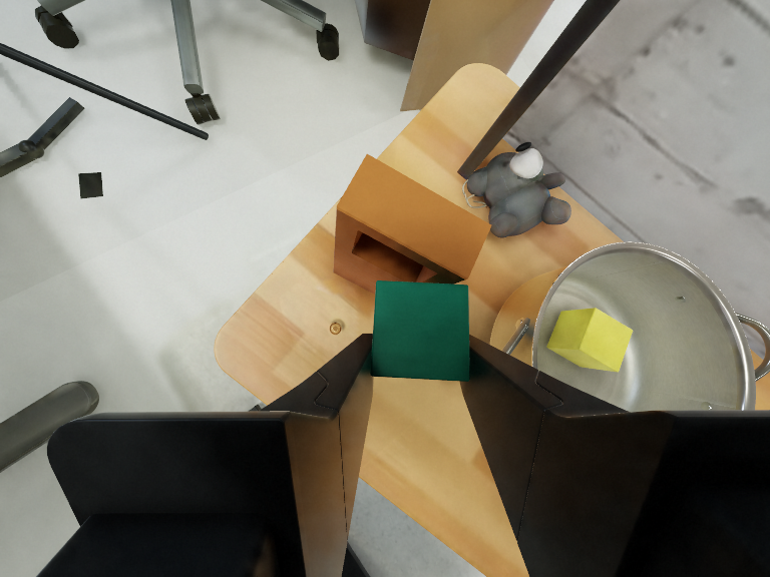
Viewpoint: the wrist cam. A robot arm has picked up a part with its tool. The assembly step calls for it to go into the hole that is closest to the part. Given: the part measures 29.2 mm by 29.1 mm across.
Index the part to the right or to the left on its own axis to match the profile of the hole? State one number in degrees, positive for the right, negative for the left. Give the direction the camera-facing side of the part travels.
12
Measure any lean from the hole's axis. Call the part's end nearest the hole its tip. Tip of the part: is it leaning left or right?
Left.
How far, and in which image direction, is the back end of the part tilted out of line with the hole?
23° to the right
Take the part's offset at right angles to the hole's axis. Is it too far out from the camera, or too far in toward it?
Too far in toward the camera, 5 mm.
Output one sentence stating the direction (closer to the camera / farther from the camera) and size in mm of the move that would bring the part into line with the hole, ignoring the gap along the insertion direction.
Move it 5 mm farther from the camera.
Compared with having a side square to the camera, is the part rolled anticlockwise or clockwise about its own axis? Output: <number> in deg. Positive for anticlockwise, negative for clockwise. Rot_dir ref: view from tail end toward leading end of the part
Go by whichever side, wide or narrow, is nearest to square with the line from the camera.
-5
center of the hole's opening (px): (389, 262)
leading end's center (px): (417, 292)
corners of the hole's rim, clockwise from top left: (357, 229), (438, 273), (413, 286), (351, 253)
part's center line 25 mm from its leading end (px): (415, 363)
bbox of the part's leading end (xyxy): [376, 279, 469, 302]
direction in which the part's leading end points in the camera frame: [0.05, -0.97, 0.24]
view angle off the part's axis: 77°
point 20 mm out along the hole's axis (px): (366, 308)
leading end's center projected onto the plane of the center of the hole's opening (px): (425, 275)
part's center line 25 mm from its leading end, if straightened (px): (387, 356)
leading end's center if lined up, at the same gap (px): (381, 278)
